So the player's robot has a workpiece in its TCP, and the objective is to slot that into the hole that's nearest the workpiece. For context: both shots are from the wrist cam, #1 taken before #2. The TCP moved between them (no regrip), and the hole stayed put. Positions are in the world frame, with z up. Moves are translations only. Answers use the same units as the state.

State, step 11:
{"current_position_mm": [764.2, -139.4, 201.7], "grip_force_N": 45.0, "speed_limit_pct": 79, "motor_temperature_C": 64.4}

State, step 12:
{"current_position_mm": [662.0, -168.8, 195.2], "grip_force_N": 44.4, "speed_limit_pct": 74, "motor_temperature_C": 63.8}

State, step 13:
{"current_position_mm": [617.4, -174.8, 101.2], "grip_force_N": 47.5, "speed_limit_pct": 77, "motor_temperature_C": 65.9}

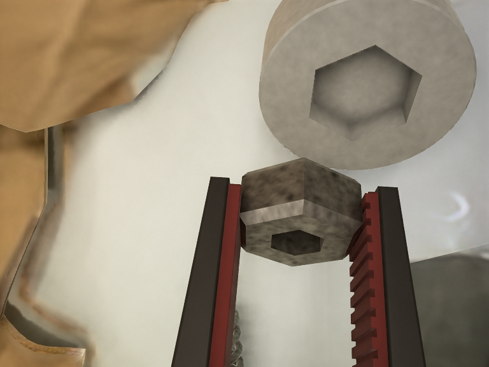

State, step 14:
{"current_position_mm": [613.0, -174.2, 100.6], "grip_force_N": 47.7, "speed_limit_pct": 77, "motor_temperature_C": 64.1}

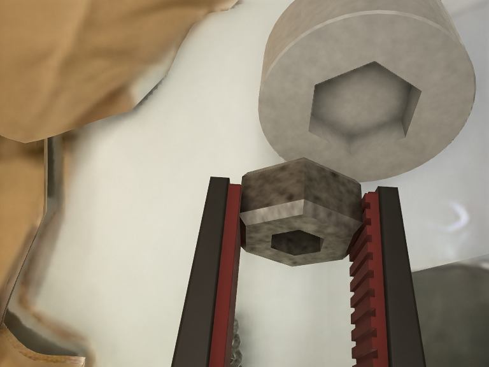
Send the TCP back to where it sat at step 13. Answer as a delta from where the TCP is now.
[4.4, -0.6, 0.6]
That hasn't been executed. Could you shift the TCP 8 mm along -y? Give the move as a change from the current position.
[0.0, -8.0, 0.0]
